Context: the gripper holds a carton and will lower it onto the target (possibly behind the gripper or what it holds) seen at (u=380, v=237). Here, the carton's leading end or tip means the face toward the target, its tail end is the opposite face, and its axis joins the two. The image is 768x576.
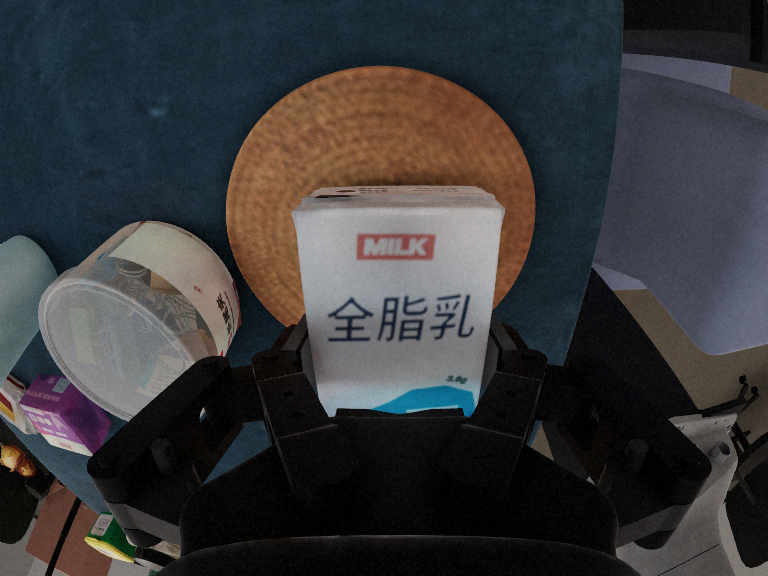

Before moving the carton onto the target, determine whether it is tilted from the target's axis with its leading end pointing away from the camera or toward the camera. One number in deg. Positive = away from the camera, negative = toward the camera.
7
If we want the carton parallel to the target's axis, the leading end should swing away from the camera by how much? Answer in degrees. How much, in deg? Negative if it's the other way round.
-7
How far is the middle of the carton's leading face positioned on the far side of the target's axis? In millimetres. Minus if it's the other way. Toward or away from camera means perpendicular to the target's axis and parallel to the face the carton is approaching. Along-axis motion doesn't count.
21.7
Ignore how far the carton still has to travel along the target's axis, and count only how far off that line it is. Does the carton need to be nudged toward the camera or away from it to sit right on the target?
Toward it
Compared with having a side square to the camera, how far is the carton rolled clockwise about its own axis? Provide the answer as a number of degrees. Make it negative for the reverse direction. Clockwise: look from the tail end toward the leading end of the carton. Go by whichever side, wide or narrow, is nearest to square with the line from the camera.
0
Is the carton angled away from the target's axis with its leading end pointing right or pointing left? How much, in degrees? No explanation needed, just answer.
2° right
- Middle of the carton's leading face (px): [398, 304]
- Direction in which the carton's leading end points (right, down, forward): [0.03, -0.44, 0.90]
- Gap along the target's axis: 24.7 mm
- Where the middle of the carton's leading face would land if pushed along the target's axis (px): [396, 275]
